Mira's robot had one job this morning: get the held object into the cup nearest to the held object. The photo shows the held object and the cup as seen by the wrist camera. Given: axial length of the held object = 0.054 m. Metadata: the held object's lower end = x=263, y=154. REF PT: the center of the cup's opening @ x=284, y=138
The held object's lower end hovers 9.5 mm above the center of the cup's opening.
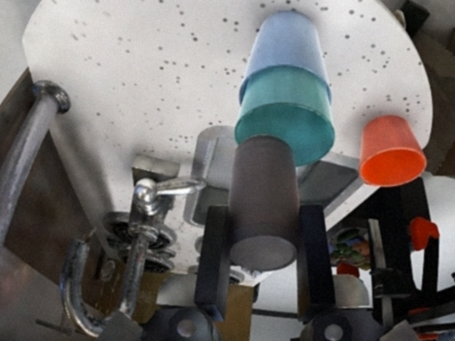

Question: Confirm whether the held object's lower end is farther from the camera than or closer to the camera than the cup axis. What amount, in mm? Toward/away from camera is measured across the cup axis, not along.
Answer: Farther, 0.9 mm
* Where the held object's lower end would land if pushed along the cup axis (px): x=265, y=138
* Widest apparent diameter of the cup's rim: 96 px
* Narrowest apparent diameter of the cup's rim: 60 px
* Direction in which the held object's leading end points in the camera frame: [-0.01, -0.66, 0.75]
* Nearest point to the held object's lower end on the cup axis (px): x=283, y=154
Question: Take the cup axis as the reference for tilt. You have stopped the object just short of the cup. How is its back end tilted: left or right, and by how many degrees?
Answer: Right, 4°
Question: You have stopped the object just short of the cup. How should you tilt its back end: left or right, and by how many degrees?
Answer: Left, 4°
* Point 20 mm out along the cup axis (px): x=282, y=174
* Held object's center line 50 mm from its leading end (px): x=263, y=246
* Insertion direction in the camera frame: [0.07, -0.82, 0.57]
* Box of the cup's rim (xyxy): [236, 105, 332, 165]
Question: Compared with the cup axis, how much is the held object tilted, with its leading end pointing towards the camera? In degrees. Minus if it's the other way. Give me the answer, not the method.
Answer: -14
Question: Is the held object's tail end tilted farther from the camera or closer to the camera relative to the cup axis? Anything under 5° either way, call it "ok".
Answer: Closer
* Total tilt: 15°
